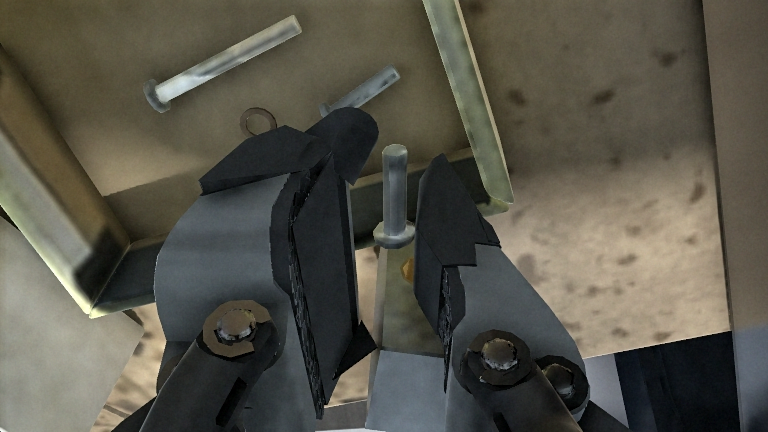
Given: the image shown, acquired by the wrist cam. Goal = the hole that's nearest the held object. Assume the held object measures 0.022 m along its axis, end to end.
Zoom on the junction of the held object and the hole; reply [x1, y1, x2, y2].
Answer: [290, 80, 510, 300]
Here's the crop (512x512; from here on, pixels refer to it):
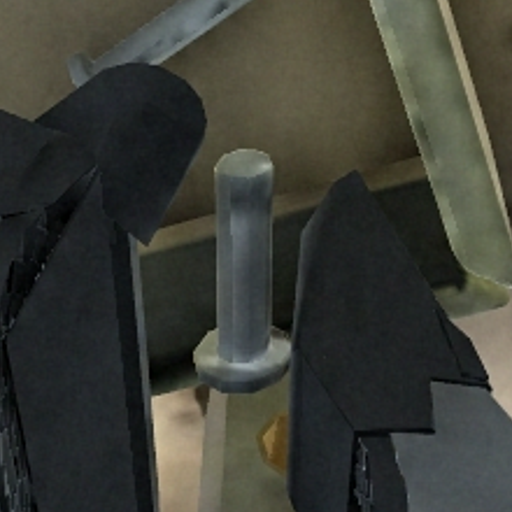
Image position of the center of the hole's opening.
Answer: (322, 445)
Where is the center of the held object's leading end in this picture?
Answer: (244, 363)
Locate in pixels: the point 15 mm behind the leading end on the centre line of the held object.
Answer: (244, 236)
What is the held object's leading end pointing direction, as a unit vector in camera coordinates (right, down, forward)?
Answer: [0.01, 0.78, 0.63]
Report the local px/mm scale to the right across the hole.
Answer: 9.8
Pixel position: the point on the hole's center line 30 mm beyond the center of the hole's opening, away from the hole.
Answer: (383, 188)
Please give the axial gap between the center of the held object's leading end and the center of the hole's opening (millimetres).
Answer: 10.6
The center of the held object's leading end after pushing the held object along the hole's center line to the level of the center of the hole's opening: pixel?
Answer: (228, 449)
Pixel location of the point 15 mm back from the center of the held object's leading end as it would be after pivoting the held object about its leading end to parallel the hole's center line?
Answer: (269, 229)
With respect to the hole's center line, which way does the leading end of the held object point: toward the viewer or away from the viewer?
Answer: away
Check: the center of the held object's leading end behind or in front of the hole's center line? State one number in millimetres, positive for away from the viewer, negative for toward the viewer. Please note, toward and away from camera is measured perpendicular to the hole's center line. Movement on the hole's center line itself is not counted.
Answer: -3.9
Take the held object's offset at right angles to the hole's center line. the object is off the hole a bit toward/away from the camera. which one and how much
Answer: toward, 3.9 mm
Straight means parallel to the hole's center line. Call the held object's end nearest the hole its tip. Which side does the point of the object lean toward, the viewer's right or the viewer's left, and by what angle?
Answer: The viewer's right, 8°
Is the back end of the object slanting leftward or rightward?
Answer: It slants leftward.
